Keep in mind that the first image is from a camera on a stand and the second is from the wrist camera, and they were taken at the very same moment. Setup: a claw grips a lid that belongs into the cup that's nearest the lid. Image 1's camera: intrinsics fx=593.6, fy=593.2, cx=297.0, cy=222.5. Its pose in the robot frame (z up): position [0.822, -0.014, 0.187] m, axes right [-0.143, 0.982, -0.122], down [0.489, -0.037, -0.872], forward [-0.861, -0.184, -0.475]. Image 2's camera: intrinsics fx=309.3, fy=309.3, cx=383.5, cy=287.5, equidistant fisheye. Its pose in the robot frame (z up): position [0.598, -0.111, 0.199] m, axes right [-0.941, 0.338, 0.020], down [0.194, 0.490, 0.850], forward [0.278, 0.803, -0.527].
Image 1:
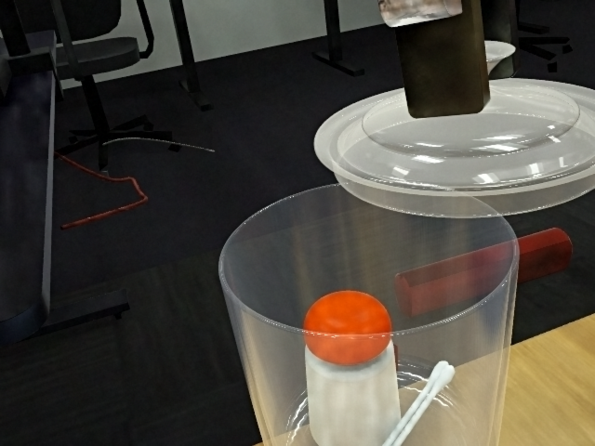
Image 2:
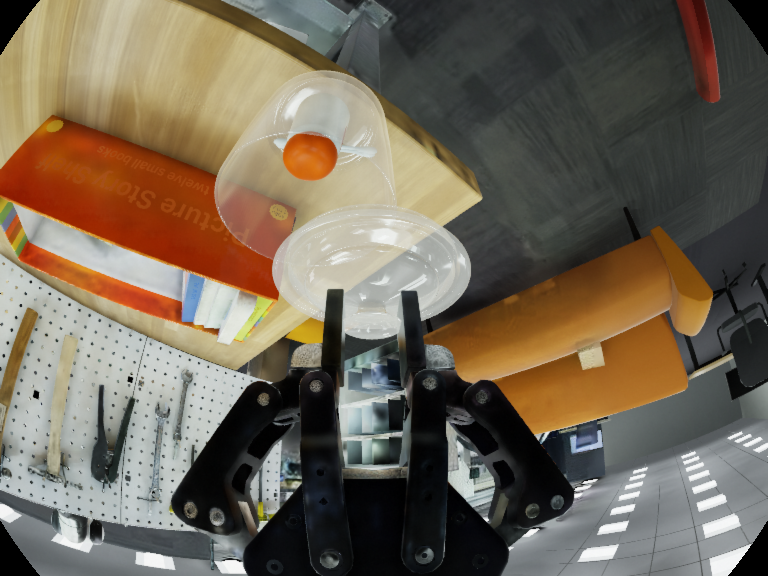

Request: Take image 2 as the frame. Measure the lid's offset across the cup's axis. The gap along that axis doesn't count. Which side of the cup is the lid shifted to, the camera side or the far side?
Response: The far side, 16.5 mm.
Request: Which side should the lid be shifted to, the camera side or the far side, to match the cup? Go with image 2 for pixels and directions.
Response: The camera side, 16.5 mm.
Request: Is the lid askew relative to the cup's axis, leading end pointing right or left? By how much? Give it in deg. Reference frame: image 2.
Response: 0°
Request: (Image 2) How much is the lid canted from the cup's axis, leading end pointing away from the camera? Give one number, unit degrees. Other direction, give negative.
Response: 1
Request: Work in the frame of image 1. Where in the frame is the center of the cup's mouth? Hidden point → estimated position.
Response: (363, 242)
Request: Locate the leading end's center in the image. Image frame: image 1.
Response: (465, 156)
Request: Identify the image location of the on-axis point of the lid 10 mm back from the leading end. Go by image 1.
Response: (465, 125)
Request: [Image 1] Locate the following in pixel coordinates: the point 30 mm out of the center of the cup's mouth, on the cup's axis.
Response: (356, 150)
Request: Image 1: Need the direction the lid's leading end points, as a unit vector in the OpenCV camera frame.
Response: [0.14, 0.88, 0.46]
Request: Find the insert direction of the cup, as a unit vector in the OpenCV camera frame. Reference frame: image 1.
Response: [0.12, 0.87, 0.47]
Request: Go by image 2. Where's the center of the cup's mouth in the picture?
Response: (302, 212)
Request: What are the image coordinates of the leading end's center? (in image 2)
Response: (371, 267)
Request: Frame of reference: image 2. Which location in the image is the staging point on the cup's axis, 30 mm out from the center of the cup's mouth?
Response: (292, 262)
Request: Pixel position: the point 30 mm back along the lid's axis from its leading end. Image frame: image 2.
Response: (371, 321)
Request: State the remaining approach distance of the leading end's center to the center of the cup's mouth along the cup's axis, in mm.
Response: 16.8 mm
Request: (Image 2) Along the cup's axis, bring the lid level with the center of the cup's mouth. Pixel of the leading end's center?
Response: (371, 240)
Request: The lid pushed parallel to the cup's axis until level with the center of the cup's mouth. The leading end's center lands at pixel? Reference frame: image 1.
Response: (465, 203)
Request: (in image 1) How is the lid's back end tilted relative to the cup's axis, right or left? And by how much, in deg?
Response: left, 1°
